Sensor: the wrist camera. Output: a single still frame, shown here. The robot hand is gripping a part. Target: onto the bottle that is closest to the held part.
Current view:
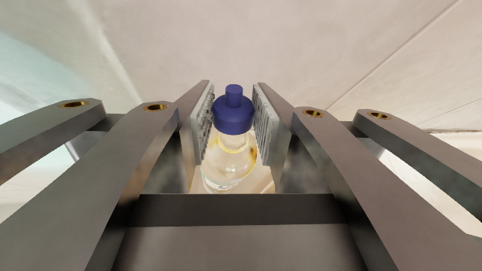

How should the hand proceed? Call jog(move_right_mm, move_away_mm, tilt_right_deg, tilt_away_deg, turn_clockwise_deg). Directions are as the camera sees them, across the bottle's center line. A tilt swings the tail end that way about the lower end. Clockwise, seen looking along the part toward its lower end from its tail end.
jog(3.6, -2.3, 10, -15, 0)
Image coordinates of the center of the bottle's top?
(234, 133)
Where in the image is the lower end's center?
(233, 120)
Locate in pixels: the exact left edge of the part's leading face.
(213, 116)
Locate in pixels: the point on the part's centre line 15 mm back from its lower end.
(233, 100)
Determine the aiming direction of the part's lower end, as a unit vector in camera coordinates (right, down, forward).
[-0.06, 0.67, 0.74]
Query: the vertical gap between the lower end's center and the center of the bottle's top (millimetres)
11.5
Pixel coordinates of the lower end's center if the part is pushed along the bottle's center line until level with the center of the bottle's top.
(230, 128)
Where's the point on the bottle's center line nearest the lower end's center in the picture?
(237, 125)
